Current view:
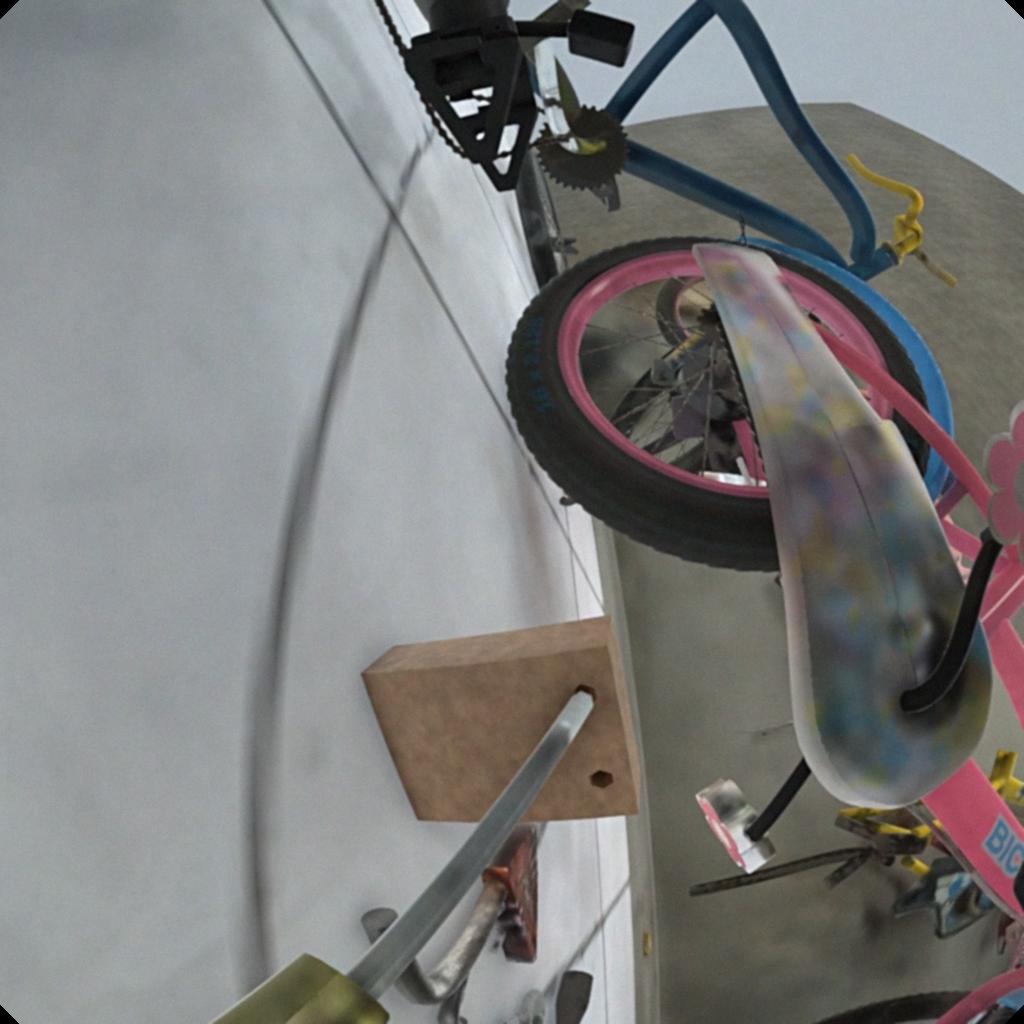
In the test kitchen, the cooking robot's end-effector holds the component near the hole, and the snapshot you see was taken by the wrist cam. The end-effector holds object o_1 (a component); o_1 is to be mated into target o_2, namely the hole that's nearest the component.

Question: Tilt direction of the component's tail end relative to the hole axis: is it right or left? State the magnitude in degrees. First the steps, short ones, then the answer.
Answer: Leading end at [583, 700]
50 mm back along its center line: [507, 818]
If it were straight, that would be at [555, 820]
The difference has a component of 46.7 px left
At about 5.06 px/mm, that's 46.7 / 5.06 = 9.2 mm
Its tail end leans asin(9.2 / 50) = 11° that way, so its leading end points right
Final answer: left, 11°
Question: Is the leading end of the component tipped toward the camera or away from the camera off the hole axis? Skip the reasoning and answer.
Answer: toward
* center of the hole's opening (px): [583, 695]
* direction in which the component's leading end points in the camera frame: [0.42, -0.17, 0.89]
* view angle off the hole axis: 29°
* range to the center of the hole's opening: 14.4 cm
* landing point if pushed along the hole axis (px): [584, 695]
